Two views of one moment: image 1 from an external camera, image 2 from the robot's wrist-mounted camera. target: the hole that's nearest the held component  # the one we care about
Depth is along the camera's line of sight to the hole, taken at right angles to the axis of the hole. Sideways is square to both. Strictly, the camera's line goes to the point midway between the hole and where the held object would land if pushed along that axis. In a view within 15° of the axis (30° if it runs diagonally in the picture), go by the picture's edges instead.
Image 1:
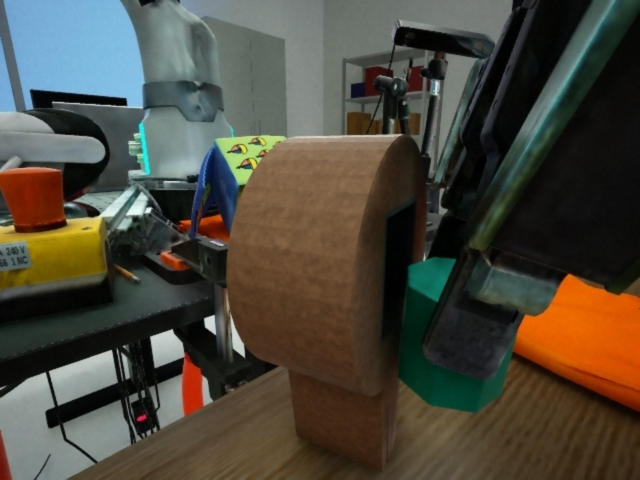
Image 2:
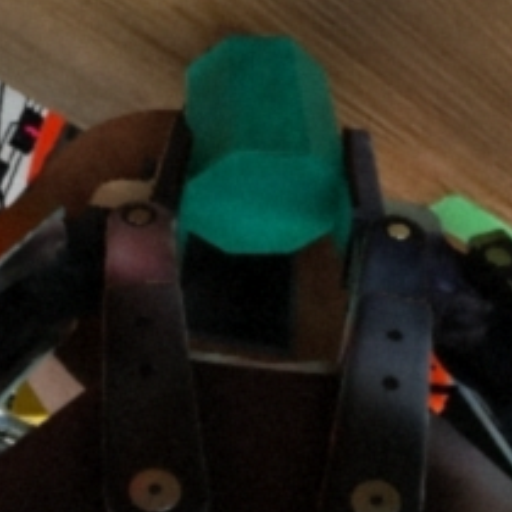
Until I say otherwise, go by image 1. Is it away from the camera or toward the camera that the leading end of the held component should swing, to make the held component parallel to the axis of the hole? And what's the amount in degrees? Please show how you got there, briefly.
If it were straight, the held component would be seen about 78° from end-on
It's seen about 93° from end-on
Its rear end leans 93 - 78 = 15° away from the camera, so its leading end points toward the camera
Answer: away, 15°
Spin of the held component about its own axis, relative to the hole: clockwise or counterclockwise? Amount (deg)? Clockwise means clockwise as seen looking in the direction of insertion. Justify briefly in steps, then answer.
Across its leading end, its midline runs from [398, 364] to [408, 274]
Matched to the hole, that would run from [398, 368] to [407, 272]
So it's rolled about 7° counterclockwise
Answer: counterclockwise, 7°
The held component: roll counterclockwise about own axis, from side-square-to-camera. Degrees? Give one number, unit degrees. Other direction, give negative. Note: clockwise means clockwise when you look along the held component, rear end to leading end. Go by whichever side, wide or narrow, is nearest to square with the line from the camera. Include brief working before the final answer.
Across its leading end, its midline runs from [398, 364] to [408, 274]
Square to the camera, that would run from [398, 378] to [406, 269]
So it's rolled about 35° counterclockwise
Answer: +35
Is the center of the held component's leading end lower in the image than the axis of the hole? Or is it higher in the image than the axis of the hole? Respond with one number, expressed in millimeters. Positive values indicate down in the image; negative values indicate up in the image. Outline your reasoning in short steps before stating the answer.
Leading end at [402, 322], hole at [400, 265]
Gap along the axis ≈ 4.1 mm
Pushed straight in, it lands at [392, 319]
Its miss has a component of 55.4 px down in the image
Scale that way ≈ 2.58 px/mm
Offset = 55.4 / 2.58 = 21.5 mm
Answer: +21.5
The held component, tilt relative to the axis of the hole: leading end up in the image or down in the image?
down
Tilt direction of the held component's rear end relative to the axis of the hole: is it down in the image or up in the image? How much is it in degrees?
up, 4°
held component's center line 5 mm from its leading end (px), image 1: [416, 323]
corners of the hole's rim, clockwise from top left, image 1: [387, 218], [416, 201], [409, 297], [381, 340]
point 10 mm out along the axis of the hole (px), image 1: [426, 268]
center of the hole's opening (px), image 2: [214, 254]
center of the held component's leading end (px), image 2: [254, 191]
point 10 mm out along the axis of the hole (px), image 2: [227, 234]
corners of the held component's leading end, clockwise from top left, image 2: [218, 137], [281, 138], [295, 253], [221, 253]
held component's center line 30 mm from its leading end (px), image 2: [264, 111]
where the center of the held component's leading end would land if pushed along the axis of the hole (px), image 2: [249, 199]
